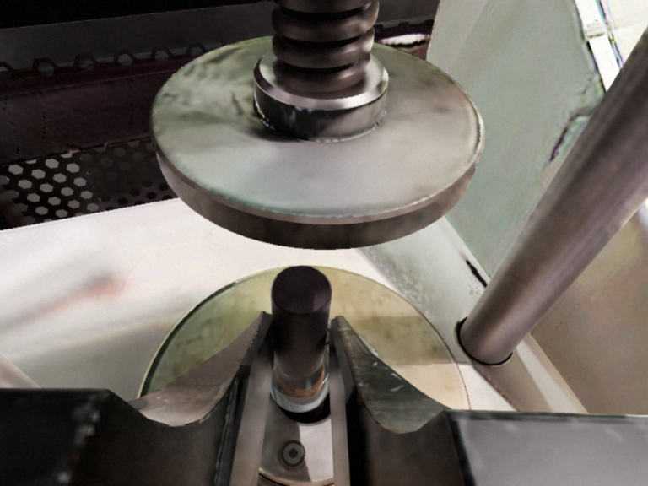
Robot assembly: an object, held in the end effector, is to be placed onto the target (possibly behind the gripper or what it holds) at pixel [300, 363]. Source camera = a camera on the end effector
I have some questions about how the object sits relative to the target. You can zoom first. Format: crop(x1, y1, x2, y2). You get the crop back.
crop(220, 280, 400, 460)
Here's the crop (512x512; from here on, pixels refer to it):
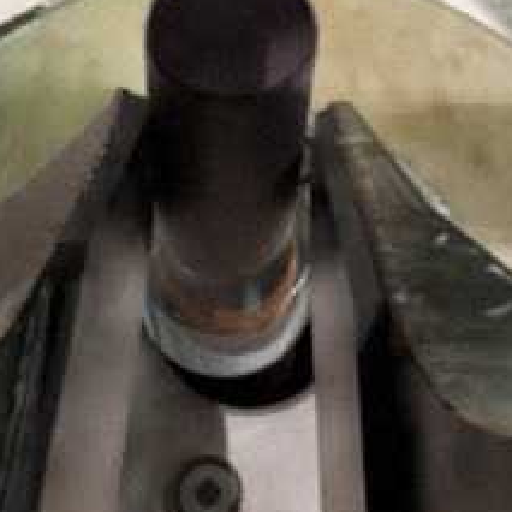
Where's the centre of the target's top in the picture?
(227, 237)
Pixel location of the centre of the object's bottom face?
(225, 214)
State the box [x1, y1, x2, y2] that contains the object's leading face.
[156, 151, 295, 282]
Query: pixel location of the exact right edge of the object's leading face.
(295, 214)
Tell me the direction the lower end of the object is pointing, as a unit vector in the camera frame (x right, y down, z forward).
[-0.06, 0.63, 0.77]
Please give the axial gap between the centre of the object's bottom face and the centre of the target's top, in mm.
2.3
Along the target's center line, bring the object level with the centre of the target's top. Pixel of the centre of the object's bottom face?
(225, 221)
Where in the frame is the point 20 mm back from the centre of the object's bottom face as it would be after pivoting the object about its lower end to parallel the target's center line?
(227, 137)
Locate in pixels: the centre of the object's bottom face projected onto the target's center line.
(227, 229)
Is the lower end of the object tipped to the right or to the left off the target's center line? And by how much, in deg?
0.3° left
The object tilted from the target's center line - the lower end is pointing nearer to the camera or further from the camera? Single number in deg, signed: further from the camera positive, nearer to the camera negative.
+1.3
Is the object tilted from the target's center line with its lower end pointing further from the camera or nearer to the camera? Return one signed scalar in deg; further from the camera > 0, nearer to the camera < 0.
+1.3
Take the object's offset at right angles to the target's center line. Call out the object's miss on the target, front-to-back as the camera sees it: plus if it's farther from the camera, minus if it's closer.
+2.2 mm
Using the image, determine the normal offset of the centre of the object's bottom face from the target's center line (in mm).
2.2
